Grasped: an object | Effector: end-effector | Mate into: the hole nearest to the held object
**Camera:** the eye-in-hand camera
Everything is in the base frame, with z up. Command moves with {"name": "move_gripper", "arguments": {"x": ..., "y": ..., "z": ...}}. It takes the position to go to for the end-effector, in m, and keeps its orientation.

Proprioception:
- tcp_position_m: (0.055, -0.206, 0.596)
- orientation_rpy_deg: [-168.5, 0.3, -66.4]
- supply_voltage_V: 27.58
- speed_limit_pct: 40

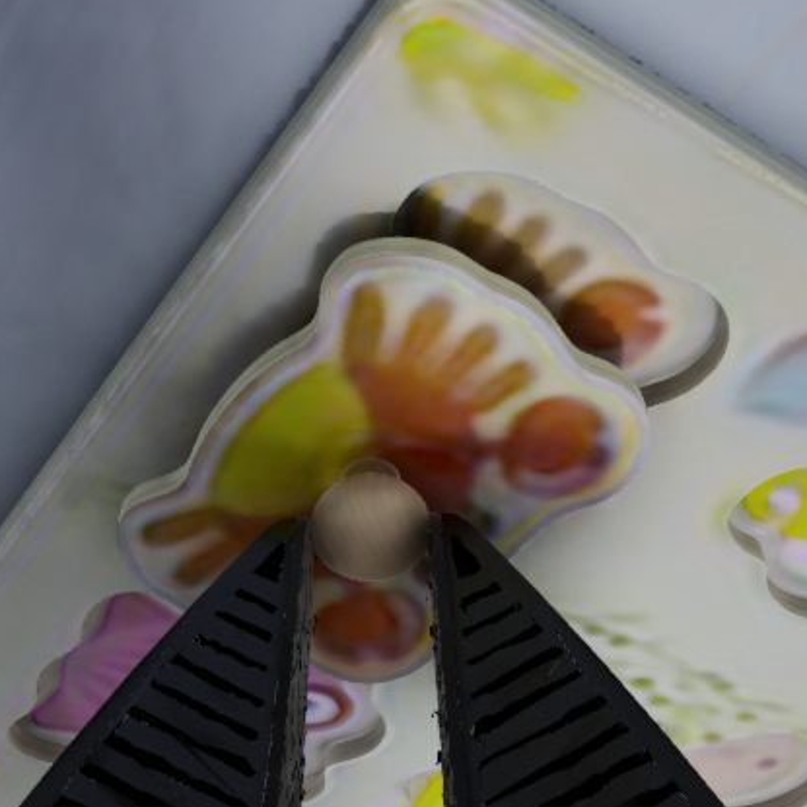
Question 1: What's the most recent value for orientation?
[-168.5, 0.3, -66.4]

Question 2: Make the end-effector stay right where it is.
{"name": "move_gripper", "arguments": {"x": 0.055, "y": -0.206, "z": 0.596}}
